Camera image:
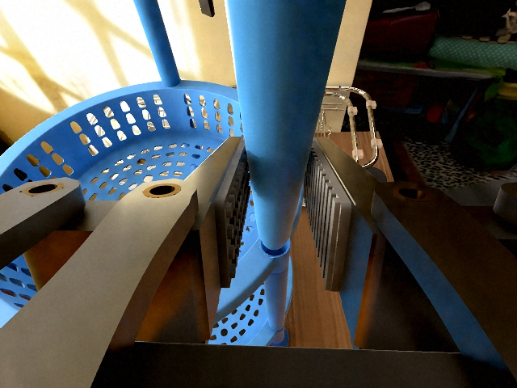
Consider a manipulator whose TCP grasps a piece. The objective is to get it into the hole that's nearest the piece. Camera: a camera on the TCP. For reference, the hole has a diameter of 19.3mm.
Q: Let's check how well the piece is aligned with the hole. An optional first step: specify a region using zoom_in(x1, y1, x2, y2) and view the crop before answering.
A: zoom_in(200, 150, 320, 270)
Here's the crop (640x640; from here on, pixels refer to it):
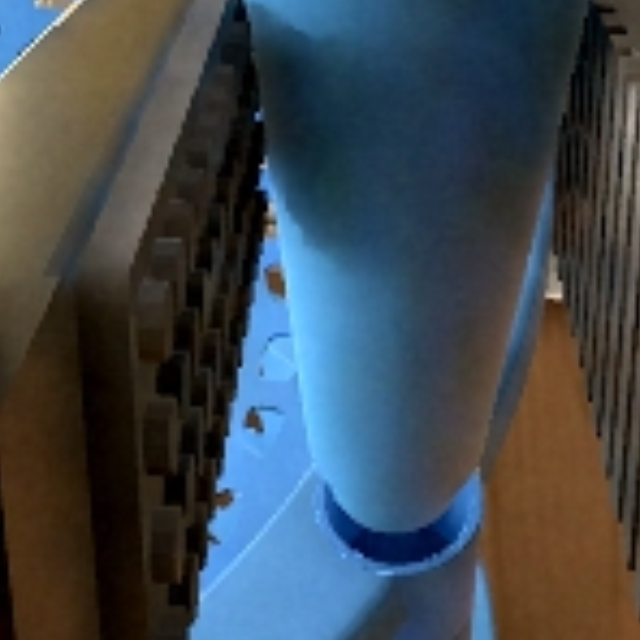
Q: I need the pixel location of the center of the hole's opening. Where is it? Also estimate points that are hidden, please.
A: (398, 496)
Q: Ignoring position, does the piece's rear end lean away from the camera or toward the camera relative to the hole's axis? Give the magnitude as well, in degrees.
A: Toward, 13°
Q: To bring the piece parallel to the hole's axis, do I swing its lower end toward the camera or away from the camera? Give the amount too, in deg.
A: Toward, 13°
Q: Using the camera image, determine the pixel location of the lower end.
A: (394, 468)
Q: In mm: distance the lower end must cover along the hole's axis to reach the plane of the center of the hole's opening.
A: 7.9 mm
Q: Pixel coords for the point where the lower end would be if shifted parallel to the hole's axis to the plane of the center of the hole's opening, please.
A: (395, 497)
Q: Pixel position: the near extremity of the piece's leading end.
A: (395, 534)
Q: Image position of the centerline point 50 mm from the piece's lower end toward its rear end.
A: (400, 334)
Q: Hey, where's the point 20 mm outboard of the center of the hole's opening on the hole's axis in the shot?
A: (396, 420)
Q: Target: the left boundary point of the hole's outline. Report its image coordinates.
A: (325, 497)
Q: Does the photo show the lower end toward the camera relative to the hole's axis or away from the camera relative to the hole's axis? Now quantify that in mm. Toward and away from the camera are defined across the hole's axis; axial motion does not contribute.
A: Toward, 0.1 mm
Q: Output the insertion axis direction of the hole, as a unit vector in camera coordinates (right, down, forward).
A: [0.06, 0.60, 0.80]
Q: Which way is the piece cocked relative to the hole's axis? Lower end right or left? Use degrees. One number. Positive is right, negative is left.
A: -1
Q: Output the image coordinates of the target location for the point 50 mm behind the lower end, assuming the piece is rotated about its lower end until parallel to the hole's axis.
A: (388, 236)
